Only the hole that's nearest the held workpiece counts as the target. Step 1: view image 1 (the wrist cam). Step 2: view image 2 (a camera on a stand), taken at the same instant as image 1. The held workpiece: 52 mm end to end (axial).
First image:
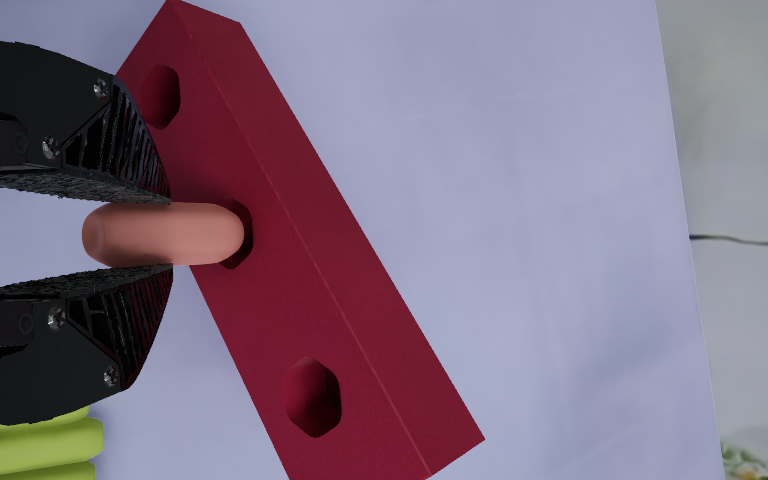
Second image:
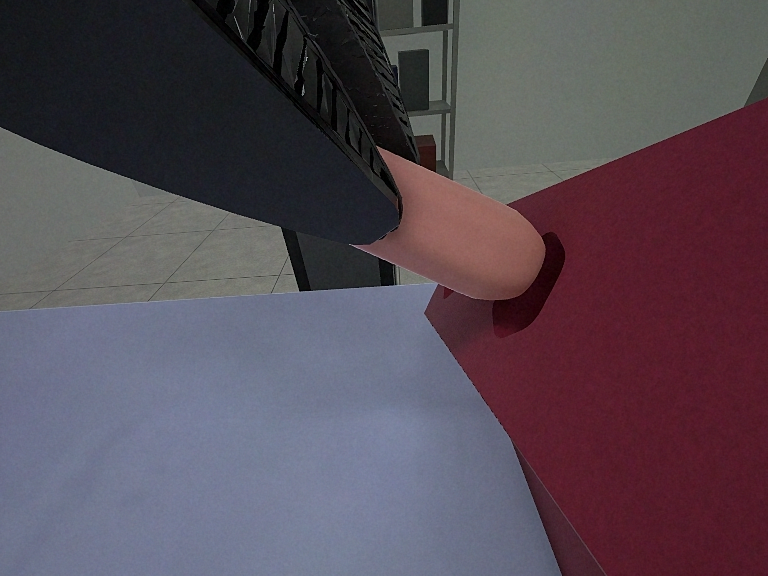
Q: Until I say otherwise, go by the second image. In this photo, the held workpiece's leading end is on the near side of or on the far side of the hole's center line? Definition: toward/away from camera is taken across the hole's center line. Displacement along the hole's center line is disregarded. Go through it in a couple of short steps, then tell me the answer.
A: The second image: leading end at (526, 269), hole at (523, 285)
The first image: leading end at (232, 233), hole at (228, 232)
Let g be the gap along the axis, d the offset away from the second image's camera, and s the offset downward in the second image
s ≈ -3.4 mm
In the second image it looks 0.9 mm out along the axis: 0.92 g + 0.39 d + 0.01 s = 0.9
In the first image it looks 0.0 mm across the axis (down is positive): -0.87 d + 0.48 s = 0.0
Solving: g = 1.8 mm, d = -1.9 mm
=> near side
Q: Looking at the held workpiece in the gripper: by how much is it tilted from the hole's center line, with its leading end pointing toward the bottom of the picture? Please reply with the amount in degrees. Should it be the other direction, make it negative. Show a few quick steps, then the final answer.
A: Leading end at (526, 269)
20 mm back along its center line: (443, 232)
If it were straight, that would be at (444, 230)
The difference has a component of 2.0 px toward the bottom of the picture
At about 4.77 px/mm, that's 2.0 / 4.77 = 0.4 mm
Its rear end leans asin(0.4 / 20) = 1° that way, so its leading end points toward the top of the picture
=> -1
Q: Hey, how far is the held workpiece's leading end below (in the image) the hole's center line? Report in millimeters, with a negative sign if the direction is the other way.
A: -3.4
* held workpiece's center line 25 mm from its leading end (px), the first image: (173, 234)
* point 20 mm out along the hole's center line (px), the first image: (183, 233)
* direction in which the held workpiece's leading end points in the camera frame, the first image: [0.57, -0.02, 0.82]
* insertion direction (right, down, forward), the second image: [0.91, 0.42, 0.04]
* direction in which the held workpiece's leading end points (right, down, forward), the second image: [0.92, 0.40, 0.04]
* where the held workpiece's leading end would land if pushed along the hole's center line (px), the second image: (534, 273)
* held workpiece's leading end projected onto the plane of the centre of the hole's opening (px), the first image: (235, 233)
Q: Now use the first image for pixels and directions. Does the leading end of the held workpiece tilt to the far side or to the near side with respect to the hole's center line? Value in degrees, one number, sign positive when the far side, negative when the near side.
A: -1
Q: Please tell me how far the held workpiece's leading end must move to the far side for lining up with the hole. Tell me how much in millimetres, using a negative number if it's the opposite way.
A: 3.9
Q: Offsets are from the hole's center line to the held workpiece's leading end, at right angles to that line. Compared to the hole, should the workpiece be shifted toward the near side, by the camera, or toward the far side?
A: Toward the far side, 3.9 mm.
